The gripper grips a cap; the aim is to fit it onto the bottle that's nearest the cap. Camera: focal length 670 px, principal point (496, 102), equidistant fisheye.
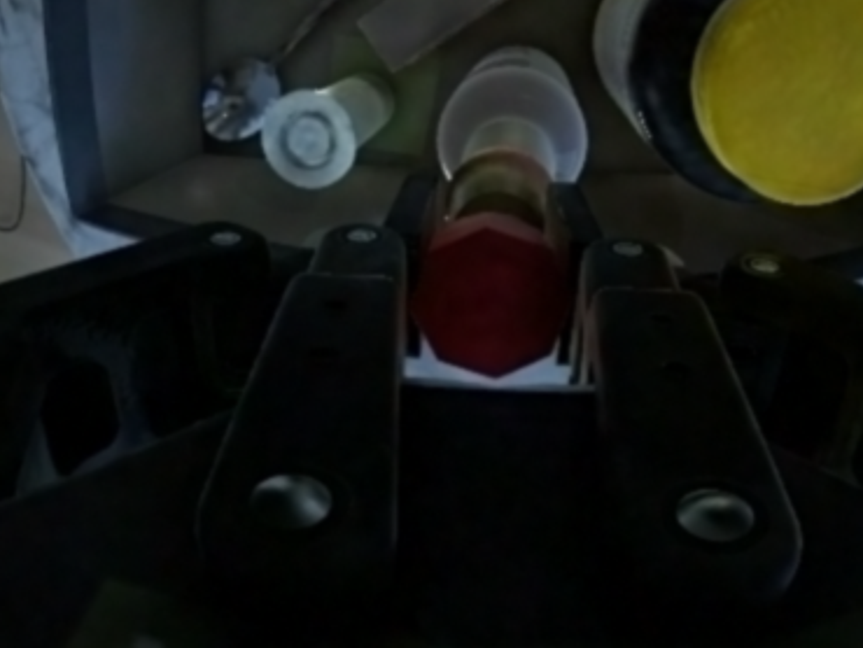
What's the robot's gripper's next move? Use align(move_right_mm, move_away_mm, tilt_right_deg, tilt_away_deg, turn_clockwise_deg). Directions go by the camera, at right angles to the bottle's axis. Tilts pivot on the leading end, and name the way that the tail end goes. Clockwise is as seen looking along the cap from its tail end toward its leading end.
align(0.0, -0.5, -3, 9, 0)
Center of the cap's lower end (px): (490, 280)
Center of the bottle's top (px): (497, 235)
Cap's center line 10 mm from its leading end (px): (491, 297)
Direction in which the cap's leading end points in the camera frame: [-0.02, -0.01, 1.00]
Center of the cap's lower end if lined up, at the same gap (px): (490, 277)
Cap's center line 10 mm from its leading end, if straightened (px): (486, 306)
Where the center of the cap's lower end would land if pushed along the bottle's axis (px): (497, 237)
